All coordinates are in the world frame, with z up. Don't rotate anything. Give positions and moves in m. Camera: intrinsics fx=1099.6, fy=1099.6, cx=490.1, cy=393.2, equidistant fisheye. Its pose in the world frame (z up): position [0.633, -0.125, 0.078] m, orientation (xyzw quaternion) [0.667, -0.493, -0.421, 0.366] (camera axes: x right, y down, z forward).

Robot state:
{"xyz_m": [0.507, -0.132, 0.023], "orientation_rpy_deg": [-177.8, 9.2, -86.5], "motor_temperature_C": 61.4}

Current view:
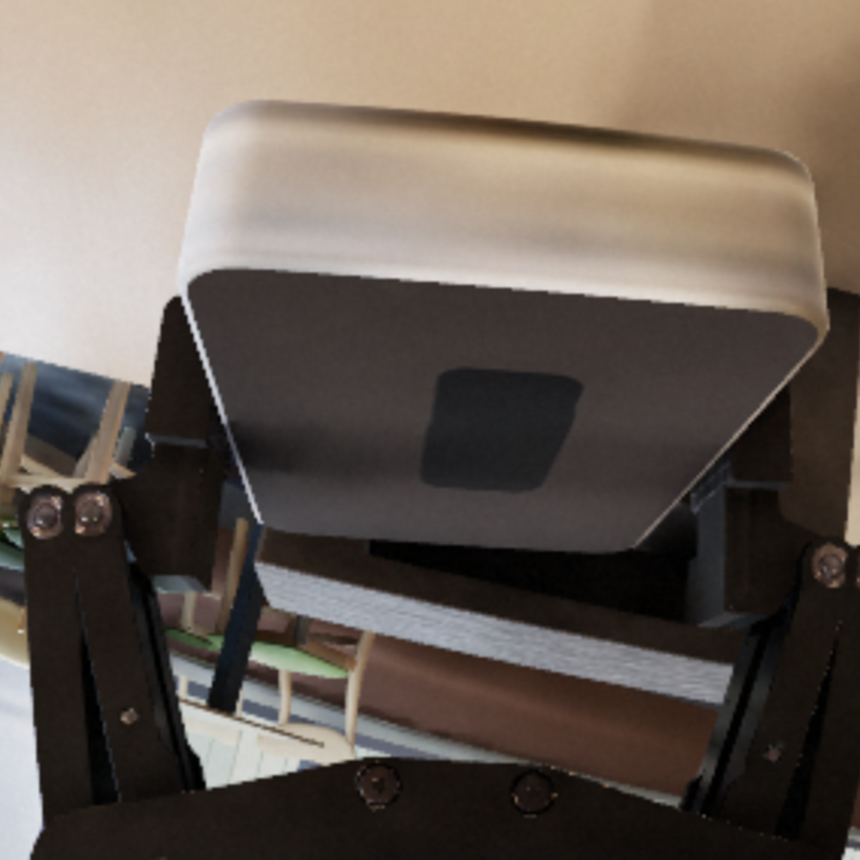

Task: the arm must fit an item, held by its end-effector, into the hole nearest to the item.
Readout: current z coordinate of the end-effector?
0.023 m
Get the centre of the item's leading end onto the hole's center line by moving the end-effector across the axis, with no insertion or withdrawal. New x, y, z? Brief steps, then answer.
Now at [0.507, -0.132, 0.023]
Move by [0.001, -0.020, 0.002]
x: 0.507 + 0.001 = 0.508
y: -0.132 - 0.020 = -0.152
z: 0.023 + 0.002 = 0.025
So: [0.508, -0.152, 0.025]
